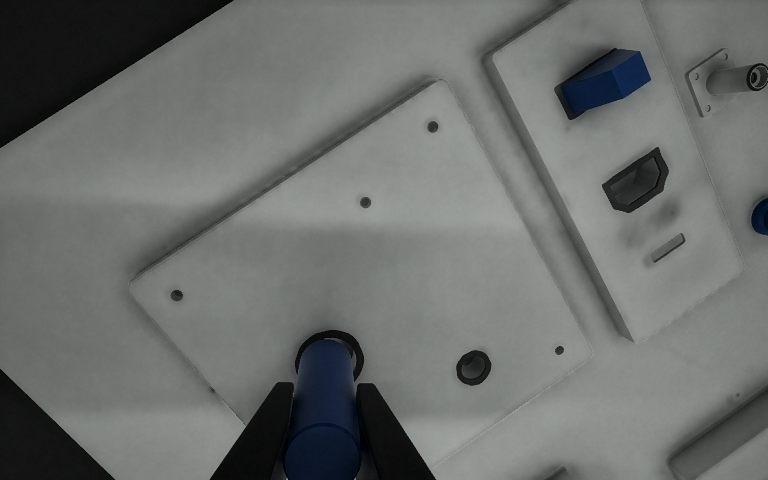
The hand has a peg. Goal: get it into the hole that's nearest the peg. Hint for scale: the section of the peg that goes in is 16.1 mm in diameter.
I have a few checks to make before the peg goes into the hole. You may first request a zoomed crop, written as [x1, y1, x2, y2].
[210, 240, 450, 480]
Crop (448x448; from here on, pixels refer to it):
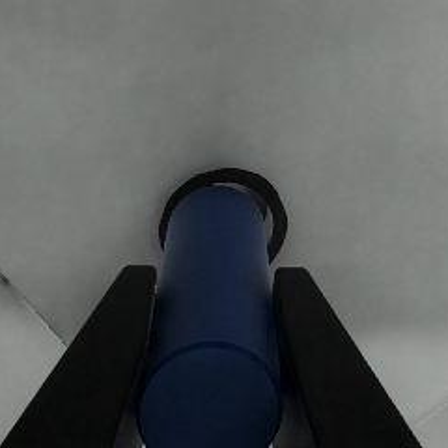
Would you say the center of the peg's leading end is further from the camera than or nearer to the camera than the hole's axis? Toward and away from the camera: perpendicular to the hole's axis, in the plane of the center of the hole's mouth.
Nearer
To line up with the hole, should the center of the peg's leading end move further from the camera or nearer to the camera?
Further
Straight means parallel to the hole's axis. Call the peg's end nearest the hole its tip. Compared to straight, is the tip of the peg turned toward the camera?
No
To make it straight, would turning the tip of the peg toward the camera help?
Yes
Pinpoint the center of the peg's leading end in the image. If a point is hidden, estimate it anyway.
[216, 230]
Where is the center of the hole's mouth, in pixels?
[223, 229]
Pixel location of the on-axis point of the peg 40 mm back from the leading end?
[212, 364]
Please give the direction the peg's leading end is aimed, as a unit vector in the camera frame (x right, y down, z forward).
[-0.11, -0.13, 0.98]
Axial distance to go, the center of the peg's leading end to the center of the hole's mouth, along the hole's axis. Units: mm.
4 mm
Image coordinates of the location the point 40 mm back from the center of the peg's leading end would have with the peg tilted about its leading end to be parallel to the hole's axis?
[237, 384]
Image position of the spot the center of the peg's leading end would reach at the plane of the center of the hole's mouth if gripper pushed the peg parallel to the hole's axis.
[215, 219]
